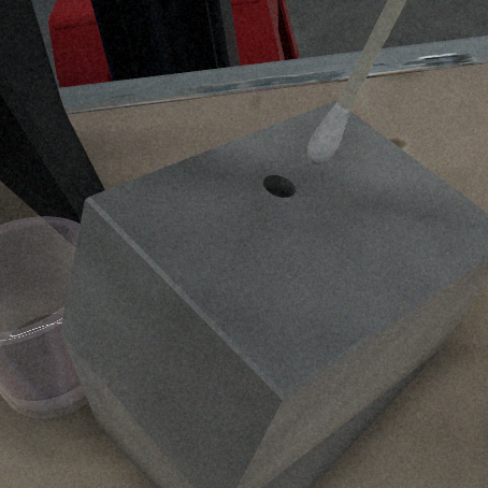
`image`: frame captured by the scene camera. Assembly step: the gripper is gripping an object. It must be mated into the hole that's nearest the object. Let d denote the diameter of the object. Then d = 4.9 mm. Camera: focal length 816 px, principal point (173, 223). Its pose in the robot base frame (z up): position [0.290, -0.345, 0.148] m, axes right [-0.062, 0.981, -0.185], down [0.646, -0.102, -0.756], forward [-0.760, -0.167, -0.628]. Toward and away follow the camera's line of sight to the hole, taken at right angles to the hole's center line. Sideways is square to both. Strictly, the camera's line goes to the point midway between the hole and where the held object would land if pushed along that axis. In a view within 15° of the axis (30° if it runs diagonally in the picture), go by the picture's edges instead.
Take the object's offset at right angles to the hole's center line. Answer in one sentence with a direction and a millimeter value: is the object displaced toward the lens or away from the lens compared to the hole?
It is displaced 2 mm away from the lens.
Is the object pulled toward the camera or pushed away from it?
pushed
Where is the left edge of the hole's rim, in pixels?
(263, 179)
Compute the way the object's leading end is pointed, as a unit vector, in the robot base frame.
[-0.12, -0.41, -0.90]
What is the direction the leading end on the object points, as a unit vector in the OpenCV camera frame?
[-0.23, 0.64, 0.73]
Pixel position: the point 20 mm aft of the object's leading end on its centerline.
(358, 76)
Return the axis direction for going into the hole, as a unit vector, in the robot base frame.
[-0.03, -0.39, -0.92]
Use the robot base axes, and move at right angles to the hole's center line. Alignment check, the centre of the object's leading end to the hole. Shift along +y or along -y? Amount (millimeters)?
4 mm -y
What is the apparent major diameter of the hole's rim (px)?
34
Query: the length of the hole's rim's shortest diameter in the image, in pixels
20
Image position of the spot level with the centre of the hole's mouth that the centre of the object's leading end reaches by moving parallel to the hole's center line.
(303, 187)
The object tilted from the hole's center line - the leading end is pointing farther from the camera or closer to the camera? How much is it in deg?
4.6 degrees farther
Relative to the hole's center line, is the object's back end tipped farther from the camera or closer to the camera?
closer
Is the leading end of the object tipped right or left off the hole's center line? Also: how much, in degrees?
3.1 degrees left
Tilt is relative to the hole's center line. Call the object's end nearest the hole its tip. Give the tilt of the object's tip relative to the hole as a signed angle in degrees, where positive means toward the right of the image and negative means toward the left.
-3.1°
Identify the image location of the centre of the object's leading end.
(314, 162)
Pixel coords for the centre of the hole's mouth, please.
(279, 186)
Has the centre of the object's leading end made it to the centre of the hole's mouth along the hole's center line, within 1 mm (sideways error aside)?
no
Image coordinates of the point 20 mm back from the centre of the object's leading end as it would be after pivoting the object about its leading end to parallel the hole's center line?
(353, 69)
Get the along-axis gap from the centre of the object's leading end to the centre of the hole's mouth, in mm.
6
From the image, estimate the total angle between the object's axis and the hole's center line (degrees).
5.5
